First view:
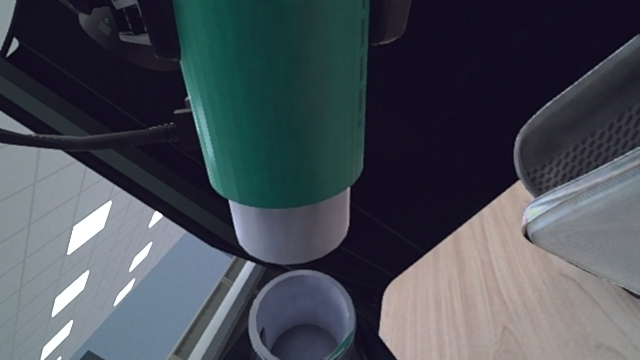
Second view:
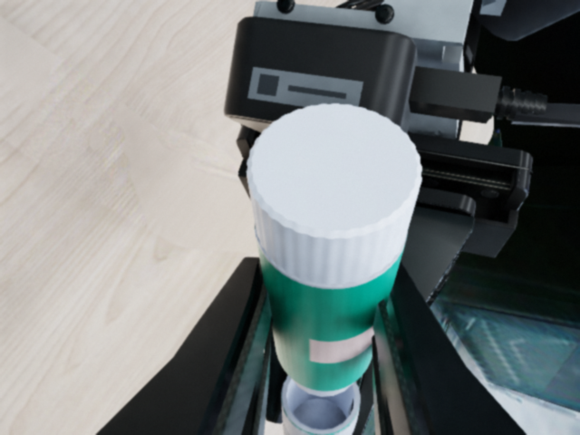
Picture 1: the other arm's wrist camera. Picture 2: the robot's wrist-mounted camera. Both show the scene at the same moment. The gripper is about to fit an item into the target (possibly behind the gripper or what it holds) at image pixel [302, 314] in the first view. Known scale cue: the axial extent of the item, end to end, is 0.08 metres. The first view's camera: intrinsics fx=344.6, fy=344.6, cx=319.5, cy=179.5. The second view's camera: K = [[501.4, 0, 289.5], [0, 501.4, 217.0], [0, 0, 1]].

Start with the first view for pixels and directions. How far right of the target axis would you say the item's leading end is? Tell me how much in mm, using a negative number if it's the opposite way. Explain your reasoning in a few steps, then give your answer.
Leading end at (292, 222), target at (302, 314)
Gap along the axis ≈ 29.5 mm
Pushed straight in, it lands at (299, 303)
Its miss has a component of 2.2 px left
Scale that way ≈ 4.3 px/mm
Offset = 2.2 / 4.3 = 0.5 mm
So: -0.5
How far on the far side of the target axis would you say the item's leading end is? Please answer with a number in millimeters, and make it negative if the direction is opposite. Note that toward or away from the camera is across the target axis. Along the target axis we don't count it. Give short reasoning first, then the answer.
The first view: leading end at (292, 222), target at (302, 314)
The second view: leading end at (323, 358), target at (320, 395)
Let g be the gap along the axis, d the offset away from the first view's camera, and s the offset to the right in the first view
s ≈ -0.5 mm
In the first view it looks 15.6 mm out along the axis: 0.44 g + 0.9 d + 0.01 s = 15.6
In the second view it looks 9.3 mm out along the axis: 0.4 g - 0.91 d + 0.12 s = 9.3
Solving: g = 29.8 mm, d = 2.8 mm
So: 2.8
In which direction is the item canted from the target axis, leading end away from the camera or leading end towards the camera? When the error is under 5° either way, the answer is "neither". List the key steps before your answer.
Leading end at (292, 222)
30 mm back along its center line: (275, 46)
If it were straight, that would be at (279, 58)
The difference has a component of 15.0 px away from the camera
At about 3.19 px/mm, that's 15.0 / 3.19 = 4.7 mm
Its tail end leans asin(4.7 / 30) = 9° that way, so its leading end points towards the camera
So: towards
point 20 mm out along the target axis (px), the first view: (298, 265)
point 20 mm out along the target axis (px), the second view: (322, 365)
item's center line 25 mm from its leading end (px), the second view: (325, 321)
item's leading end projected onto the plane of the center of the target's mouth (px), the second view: (320, 404)
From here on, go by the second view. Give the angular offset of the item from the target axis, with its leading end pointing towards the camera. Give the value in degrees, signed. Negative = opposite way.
-9
